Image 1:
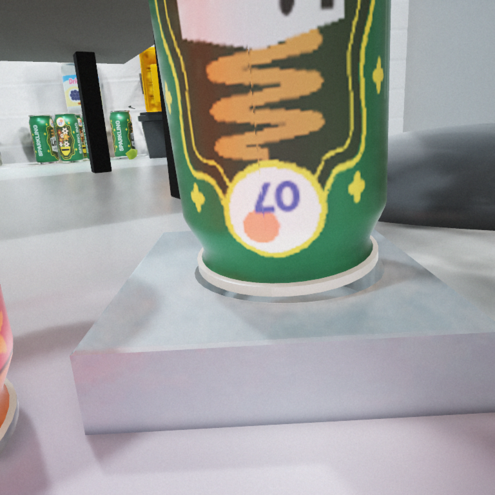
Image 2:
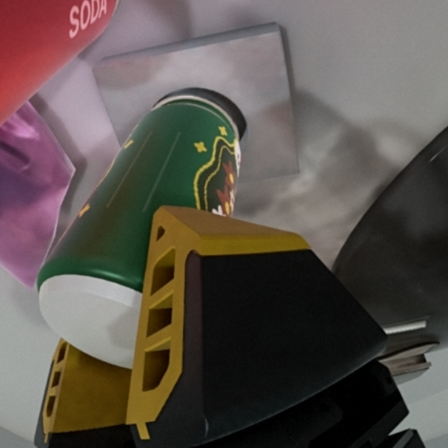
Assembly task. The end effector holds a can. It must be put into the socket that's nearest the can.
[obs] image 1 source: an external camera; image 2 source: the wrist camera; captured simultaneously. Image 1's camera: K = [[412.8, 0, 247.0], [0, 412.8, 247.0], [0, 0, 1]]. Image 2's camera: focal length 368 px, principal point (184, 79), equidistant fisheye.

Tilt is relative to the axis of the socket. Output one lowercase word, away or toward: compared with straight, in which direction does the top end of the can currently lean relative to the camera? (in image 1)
toward
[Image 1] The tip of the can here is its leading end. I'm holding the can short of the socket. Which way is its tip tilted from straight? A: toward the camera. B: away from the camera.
B
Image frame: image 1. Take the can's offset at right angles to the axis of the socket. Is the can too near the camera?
Yes
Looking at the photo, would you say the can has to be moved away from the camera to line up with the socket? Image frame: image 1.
Yes
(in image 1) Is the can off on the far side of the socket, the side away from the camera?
No
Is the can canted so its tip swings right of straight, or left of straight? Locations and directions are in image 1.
Right
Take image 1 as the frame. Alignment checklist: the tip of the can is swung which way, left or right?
right
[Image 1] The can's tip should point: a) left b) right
a
